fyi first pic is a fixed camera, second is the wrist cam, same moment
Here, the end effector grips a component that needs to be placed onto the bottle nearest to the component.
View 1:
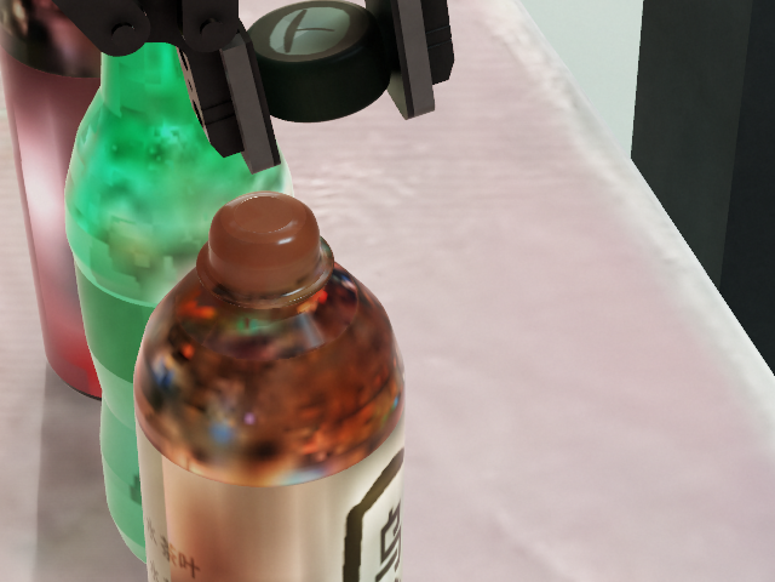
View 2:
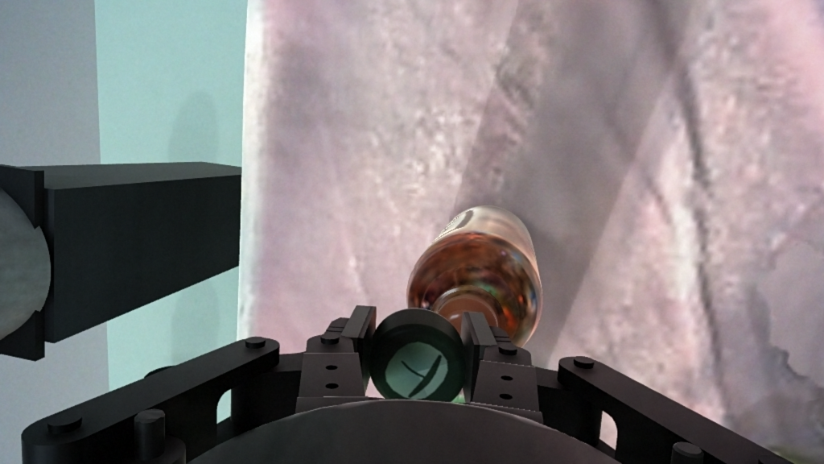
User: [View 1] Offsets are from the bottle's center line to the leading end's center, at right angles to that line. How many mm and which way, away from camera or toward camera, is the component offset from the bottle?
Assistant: 2.5 mm toward the camera.
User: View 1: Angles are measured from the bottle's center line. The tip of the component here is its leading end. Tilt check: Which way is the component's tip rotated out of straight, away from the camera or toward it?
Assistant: The tip is rotated 2° toward the camera.
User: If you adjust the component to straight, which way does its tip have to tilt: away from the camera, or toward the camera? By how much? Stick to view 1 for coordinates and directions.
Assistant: Away from the camera, 2 degrees
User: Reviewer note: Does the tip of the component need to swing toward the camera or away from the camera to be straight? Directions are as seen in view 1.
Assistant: The tip needs to swing 2° away from the camera.
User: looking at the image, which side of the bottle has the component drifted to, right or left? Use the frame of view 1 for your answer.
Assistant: right
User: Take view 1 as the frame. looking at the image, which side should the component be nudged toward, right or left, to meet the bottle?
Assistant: left
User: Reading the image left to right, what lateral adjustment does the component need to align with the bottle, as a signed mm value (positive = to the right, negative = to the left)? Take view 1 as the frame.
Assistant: -14.6 mm
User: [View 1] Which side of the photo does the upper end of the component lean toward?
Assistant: The left.
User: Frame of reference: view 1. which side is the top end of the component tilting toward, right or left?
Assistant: left
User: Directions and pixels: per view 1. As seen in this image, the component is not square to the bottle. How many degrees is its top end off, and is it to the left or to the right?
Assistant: 10 degrees, to the left
